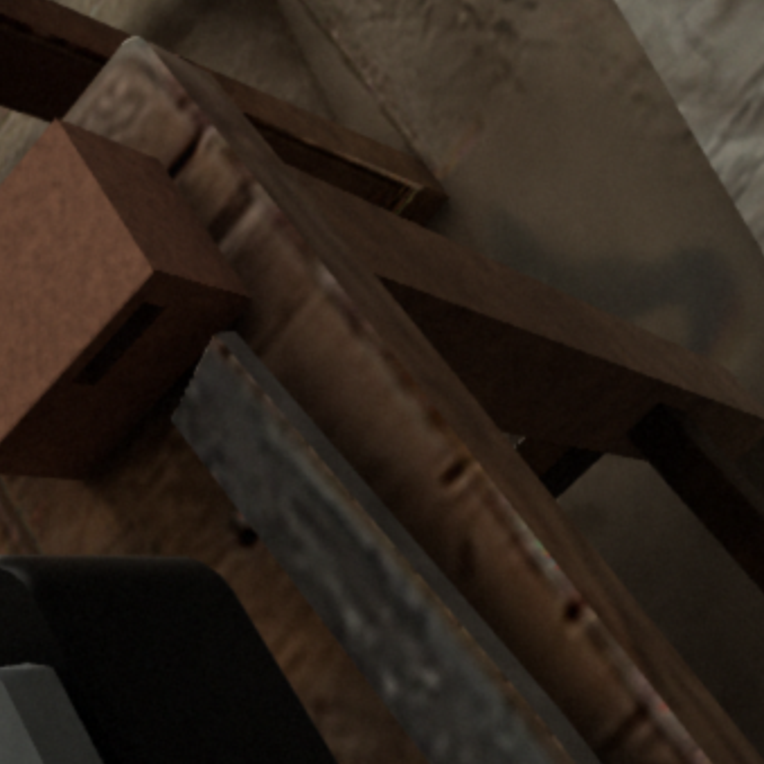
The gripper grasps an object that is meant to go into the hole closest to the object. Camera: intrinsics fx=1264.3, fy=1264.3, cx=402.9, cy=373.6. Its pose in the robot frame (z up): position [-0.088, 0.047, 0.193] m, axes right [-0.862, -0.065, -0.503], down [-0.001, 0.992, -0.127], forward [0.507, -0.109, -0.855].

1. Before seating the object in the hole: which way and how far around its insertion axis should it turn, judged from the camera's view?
clockwise 14°
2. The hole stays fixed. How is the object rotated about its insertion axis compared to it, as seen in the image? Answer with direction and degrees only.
counterclockwise 14 degrees
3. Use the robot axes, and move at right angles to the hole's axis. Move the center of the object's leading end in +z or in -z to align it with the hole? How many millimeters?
3.7 mm +z
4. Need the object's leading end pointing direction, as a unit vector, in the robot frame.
[0.72, -0.69, 0.07]
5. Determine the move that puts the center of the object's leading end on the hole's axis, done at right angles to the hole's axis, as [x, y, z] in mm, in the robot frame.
[7.0, 6.3, 3.7]
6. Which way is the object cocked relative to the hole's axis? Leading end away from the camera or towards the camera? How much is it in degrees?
1 deg towards
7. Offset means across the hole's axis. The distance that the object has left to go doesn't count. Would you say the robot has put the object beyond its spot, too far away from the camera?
No
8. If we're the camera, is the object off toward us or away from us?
toward us
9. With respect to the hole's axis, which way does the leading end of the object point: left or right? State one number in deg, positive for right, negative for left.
-6
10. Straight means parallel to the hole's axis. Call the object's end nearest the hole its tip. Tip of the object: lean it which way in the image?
Right
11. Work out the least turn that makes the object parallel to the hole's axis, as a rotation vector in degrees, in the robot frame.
[3, 3, -4]
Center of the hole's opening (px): (118, 344)
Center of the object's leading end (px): (200, 371)
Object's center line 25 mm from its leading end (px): (280, 472)
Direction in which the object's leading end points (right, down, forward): [-0.61, -0.69, 0.38]
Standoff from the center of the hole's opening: 14.5 mm
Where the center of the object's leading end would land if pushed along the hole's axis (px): (163, 313)
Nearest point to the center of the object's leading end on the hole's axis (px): (153, 403)
